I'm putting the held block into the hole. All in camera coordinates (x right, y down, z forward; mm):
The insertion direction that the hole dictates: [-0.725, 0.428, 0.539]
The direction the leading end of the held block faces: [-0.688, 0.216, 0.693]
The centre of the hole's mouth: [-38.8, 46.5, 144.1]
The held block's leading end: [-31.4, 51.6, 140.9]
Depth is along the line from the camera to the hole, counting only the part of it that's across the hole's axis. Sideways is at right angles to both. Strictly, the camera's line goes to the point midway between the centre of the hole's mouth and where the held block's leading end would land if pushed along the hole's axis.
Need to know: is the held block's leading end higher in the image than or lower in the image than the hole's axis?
lower

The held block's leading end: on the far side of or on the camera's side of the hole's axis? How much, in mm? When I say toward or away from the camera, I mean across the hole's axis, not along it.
far side, 1.5 mm

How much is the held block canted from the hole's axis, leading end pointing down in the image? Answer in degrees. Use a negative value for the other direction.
-12.2

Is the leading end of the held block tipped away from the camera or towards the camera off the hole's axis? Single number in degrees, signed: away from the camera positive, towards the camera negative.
9.1
